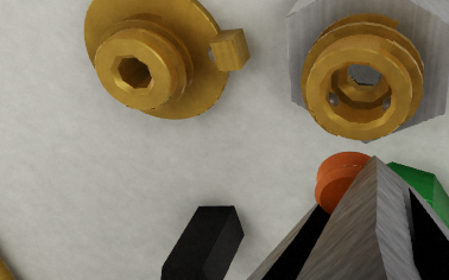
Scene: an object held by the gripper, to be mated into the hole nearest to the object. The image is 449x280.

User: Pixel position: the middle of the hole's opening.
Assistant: [357, 97]

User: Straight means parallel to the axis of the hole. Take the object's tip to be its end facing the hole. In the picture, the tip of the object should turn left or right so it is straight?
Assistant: right

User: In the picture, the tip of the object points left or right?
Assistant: left

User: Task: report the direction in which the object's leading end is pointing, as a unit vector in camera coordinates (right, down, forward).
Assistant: [0.05, -0.56, 0.82]

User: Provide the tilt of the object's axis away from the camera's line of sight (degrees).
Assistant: 38°

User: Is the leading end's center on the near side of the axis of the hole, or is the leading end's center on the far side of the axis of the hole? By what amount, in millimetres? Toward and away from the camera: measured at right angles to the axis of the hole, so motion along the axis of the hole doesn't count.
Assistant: far side, 8.3 mm

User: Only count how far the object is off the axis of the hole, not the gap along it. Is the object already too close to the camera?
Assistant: No

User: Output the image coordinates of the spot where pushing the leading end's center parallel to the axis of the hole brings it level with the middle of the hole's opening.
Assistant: [360, 136]

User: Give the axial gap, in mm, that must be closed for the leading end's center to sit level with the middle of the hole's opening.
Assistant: 12.4 mm

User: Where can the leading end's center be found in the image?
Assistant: [350, 174]

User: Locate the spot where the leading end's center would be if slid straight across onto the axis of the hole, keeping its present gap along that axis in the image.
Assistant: [346, 132]

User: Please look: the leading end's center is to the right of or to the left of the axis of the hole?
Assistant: right

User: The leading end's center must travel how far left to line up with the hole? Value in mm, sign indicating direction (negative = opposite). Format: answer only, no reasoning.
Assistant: 2.8

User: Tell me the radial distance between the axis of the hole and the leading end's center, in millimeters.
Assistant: 8.8 mm
